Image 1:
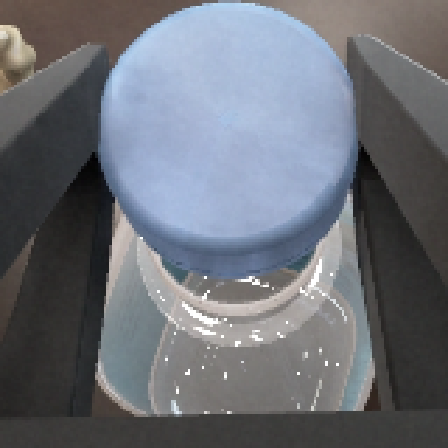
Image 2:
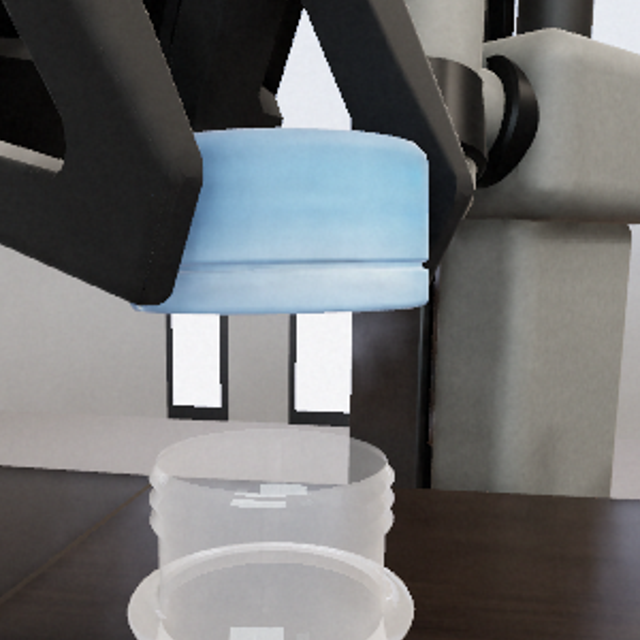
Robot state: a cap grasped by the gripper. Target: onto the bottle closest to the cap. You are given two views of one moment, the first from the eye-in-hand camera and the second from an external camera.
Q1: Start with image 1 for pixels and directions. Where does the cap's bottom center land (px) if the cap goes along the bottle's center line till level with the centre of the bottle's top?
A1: (237, 198)

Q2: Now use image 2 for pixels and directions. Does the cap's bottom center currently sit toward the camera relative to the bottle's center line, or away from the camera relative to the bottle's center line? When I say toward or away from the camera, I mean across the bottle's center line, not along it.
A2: toward

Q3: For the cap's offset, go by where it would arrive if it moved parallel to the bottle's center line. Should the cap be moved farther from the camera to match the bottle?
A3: Yes

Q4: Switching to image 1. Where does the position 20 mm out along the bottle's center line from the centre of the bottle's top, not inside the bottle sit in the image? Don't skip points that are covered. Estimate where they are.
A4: (228, 166)

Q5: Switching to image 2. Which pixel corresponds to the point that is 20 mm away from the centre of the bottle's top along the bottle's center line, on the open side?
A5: (273, 280)

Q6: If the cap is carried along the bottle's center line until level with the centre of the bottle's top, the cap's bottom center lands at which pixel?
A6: (279, 466)

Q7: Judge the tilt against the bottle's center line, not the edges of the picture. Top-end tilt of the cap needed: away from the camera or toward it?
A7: The top end needs tilting 2° toward the camera.

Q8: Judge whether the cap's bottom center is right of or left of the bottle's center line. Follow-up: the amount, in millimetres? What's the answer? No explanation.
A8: right, 0.8 mm

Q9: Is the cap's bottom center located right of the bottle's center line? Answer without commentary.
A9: yes

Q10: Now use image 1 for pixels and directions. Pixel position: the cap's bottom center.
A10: (232, 158)

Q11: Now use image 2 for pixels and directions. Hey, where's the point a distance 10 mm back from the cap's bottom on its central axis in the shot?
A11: (278, 209)

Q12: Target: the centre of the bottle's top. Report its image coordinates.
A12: (272, 461)

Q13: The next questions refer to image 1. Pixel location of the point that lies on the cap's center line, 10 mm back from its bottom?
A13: (229, 134)

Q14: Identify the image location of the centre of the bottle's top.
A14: (234, 211)

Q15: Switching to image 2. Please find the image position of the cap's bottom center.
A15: (280, 306)

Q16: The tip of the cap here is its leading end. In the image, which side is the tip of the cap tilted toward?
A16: Right

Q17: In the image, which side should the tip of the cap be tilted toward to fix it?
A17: Left

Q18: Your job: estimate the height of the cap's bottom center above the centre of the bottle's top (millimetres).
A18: 17.3 mm
